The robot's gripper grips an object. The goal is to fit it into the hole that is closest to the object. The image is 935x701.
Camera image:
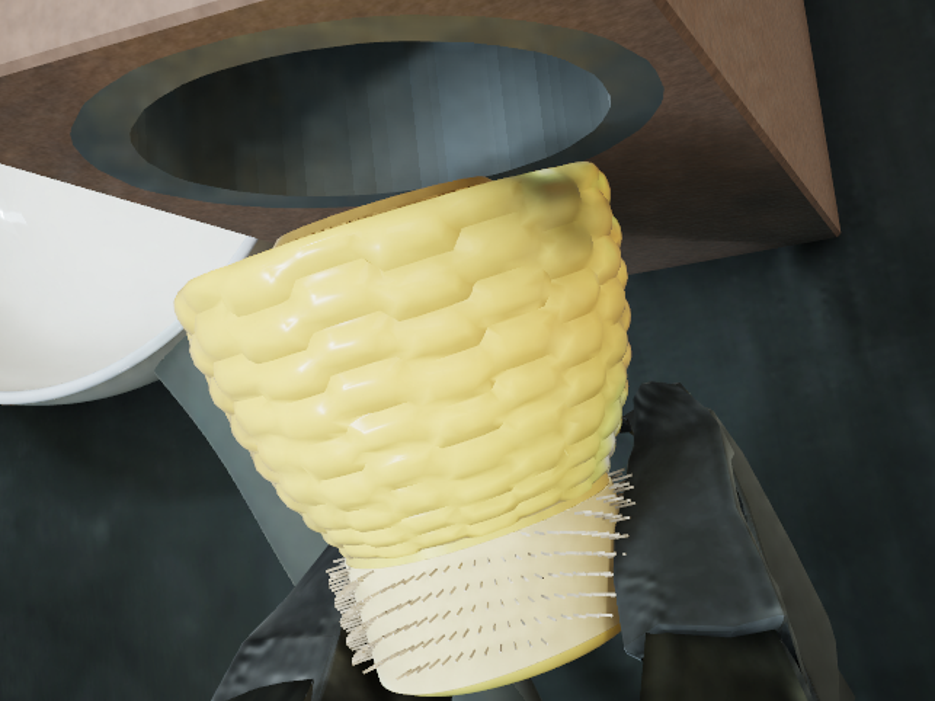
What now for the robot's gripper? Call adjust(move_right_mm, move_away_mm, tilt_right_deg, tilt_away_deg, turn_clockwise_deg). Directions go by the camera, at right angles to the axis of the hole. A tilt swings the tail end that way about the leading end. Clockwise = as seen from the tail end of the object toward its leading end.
adjust(0.2, -2.5, -12, -10, 0)
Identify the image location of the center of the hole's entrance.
(376, 132)
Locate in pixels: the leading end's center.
(382, 208)
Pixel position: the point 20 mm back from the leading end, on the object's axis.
(448, 422)
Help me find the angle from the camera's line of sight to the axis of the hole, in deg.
72
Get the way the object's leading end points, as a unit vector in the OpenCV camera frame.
[-0.30, -0.95, -0.03]
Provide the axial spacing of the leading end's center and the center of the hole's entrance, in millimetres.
6.3
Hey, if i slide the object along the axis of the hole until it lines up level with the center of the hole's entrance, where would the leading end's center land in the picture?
(375, 140)
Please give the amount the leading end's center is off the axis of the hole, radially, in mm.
2.5
